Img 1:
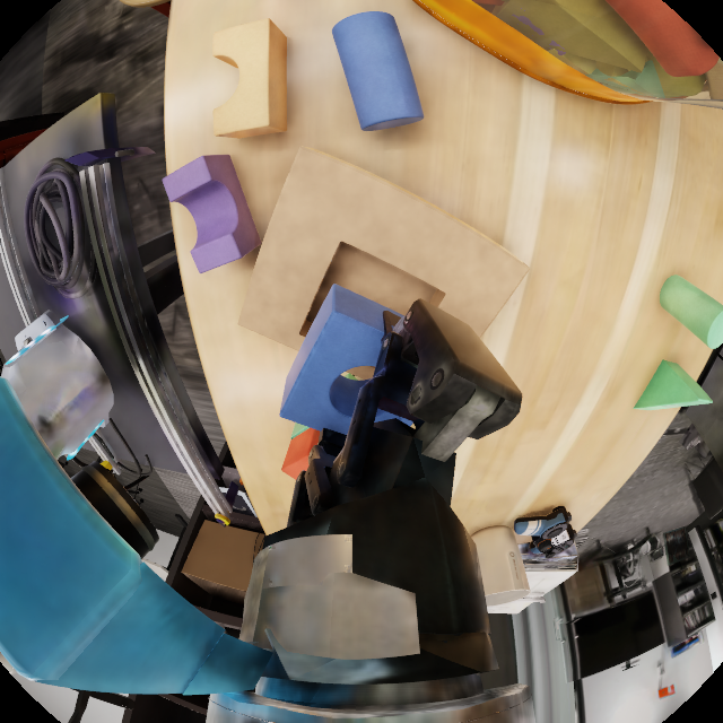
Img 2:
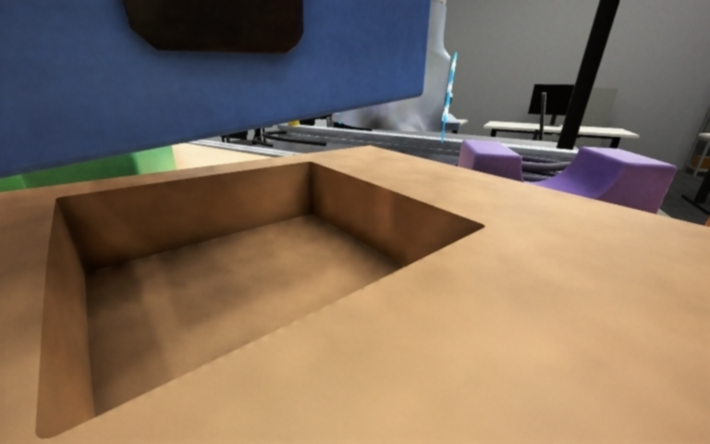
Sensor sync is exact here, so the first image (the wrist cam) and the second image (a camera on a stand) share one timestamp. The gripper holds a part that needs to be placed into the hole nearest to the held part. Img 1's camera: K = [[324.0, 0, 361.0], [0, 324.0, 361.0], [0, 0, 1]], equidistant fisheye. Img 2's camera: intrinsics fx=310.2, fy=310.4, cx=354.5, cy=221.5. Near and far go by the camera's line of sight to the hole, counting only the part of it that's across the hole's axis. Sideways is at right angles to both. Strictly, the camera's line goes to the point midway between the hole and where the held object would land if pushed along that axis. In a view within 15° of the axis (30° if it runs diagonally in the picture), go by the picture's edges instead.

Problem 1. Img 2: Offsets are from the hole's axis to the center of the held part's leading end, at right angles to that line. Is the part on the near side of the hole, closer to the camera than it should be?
No
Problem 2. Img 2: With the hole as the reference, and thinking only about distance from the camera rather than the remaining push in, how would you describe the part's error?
Further from the camera than the target
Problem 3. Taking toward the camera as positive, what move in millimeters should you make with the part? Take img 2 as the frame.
15.1 mm
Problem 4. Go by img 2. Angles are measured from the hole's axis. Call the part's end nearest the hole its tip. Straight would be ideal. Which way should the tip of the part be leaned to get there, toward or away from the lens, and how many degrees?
Toward the lens, 6.0°
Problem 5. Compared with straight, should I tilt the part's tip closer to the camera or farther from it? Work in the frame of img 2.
Closer to the camera.
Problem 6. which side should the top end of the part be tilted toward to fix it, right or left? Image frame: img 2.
right
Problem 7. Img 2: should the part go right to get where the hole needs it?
yes
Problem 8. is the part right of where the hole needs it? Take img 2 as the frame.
no
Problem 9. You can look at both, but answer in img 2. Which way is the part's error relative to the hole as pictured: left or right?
Left
